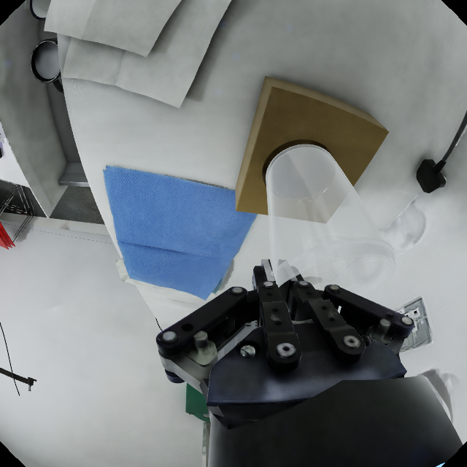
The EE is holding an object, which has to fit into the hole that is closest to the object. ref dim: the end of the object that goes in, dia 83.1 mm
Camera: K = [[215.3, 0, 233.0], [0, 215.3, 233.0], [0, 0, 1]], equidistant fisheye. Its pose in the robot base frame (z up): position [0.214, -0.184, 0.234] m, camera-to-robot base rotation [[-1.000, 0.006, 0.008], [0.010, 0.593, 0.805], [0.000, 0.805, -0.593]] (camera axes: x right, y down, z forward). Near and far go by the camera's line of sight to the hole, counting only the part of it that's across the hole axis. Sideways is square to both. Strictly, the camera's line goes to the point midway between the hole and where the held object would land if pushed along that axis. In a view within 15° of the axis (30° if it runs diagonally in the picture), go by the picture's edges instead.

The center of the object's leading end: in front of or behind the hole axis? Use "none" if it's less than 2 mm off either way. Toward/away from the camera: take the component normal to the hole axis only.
none

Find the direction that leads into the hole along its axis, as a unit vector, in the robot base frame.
[0.00, 0.00, -1.00]

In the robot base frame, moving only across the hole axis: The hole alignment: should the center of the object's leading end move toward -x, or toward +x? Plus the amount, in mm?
+x, 1 mm

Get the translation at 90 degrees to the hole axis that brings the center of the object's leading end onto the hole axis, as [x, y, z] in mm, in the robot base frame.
[0.5, 1.4, 0.0]

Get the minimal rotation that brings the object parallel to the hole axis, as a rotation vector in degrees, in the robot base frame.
[-1, 0, 0]
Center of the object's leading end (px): (301, 175)
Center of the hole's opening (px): (299, 172)
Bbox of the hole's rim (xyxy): [262, 139, 335, 199]
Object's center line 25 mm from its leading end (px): (307, 190)
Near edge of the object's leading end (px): (290, 146)
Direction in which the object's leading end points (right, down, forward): [0.00, -0.80, 0.60]
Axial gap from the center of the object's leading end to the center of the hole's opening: 7 mm
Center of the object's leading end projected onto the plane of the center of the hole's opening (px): (300, 171)
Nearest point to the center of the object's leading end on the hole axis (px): (300, 176)
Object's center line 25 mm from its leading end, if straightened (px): (307, 190)
